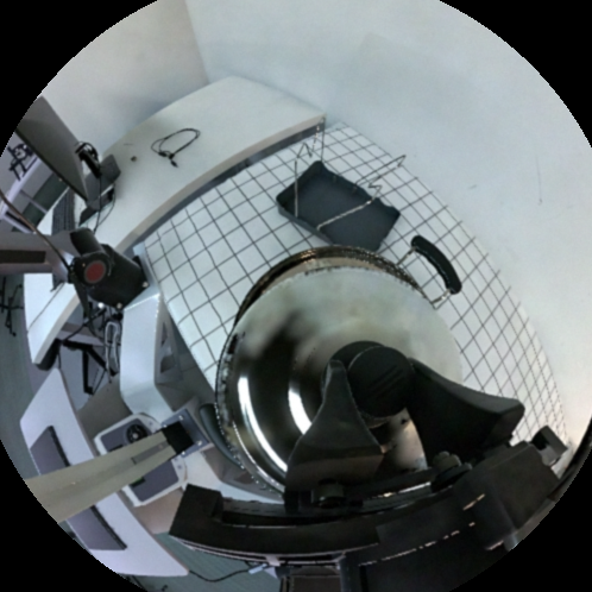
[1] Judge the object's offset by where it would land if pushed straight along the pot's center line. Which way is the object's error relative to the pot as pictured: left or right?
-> Left
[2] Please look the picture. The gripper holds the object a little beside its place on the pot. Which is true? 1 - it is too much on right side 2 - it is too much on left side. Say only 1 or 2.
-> 2
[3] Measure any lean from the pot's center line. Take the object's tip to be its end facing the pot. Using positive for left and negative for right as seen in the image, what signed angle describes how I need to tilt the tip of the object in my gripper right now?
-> -2°
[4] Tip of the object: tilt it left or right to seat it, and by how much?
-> Right by 2°
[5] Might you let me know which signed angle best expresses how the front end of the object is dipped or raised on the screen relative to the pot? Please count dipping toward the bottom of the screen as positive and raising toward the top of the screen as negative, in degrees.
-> +8°
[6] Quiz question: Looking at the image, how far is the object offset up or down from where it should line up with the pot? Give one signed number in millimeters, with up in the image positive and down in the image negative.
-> -31.3 mm
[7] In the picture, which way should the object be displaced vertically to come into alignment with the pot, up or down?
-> Up
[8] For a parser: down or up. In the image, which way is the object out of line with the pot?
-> down
